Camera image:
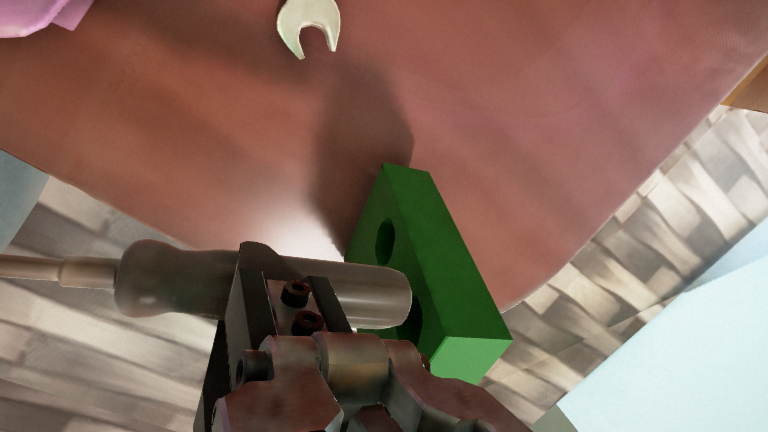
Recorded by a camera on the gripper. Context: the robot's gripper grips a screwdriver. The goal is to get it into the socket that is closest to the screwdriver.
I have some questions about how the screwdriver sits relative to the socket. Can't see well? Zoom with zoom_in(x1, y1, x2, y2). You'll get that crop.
zoom_in(130, 22, 540, 432)
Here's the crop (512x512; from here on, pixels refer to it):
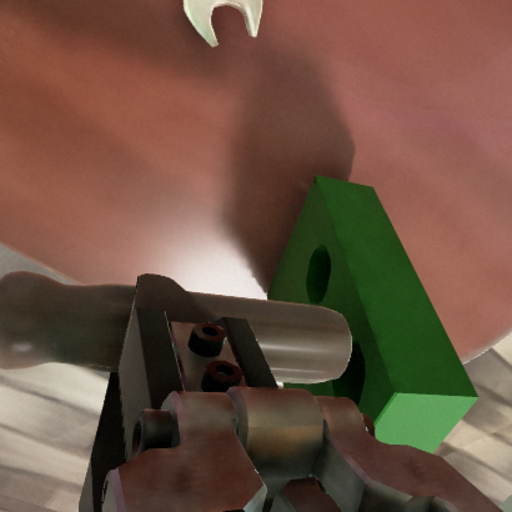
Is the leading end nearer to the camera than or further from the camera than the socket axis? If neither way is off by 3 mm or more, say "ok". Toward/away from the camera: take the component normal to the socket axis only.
Nearer
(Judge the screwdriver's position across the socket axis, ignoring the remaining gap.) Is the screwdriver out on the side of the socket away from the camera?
No
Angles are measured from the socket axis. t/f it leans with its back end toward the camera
true
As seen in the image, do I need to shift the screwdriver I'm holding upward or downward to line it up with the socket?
downward
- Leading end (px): (341, 346)
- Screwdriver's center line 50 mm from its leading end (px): (156, 330)
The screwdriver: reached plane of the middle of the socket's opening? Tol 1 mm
No
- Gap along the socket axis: 7.9 mm
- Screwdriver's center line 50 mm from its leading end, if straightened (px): (153, 330)
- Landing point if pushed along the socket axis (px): (366, 348)
